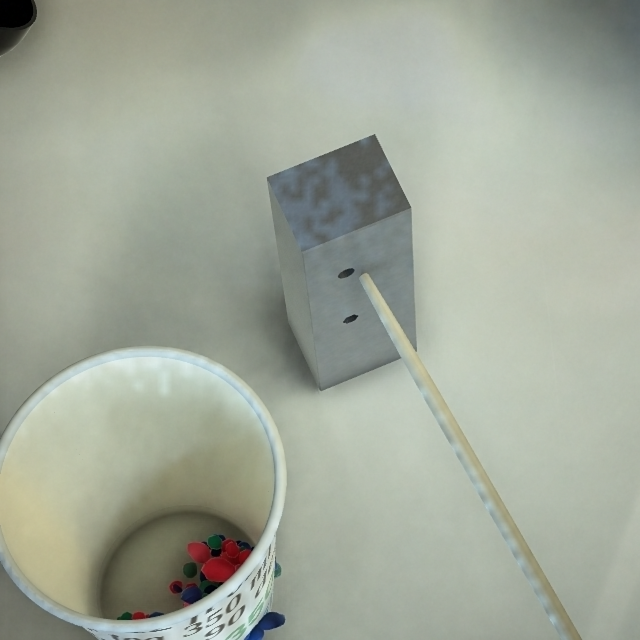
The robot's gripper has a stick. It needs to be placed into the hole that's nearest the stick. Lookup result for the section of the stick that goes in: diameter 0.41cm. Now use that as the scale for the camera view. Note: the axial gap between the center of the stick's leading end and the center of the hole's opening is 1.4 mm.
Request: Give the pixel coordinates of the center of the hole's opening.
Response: (346,273)
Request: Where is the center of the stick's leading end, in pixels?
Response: (363,275)
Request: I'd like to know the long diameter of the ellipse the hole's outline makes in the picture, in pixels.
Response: 18 px
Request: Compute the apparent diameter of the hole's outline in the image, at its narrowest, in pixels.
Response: 7 px
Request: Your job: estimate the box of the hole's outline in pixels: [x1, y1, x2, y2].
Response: [337, 268, 354, 278]
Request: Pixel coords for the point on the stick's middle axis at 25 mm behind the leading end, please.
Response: (398,337)
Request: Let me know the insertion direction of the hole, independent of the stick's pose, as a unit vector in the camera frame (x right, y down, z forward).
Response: [-0.39, -0.83, 0.39]
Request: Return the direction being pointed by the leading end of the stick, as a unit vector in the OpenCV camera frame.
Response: [-0.43, -0.77, 0.47]
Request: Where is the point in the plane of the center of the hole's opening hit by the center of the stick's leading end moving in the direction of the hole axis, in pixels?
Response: (361,272)
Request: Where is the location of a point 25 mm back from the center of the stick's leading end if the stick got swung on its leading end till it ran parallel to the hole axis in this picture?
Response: (395,342)
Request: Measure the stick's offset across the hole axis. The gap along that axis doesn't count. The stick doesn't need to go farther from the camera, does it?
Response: No, it doesn't.
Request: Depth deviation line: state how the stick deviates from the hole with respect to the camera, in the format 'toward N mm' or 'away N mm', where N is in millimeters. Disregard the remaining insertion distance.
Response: away 4.3 mm
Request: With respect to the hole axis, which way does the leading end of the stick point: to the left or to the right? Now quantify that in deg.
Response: left, 4 deg
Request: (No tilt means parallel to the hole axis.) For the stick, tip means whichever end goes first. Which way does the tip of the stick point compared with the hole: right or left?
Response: Left
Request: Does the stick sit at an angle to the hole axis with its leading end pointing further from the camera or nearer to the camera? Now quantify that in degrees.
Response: further, 5 deg
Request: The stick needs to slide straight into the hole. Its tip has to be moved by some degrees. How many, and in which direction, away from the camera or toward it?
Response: 5 degrees, toward the camera.
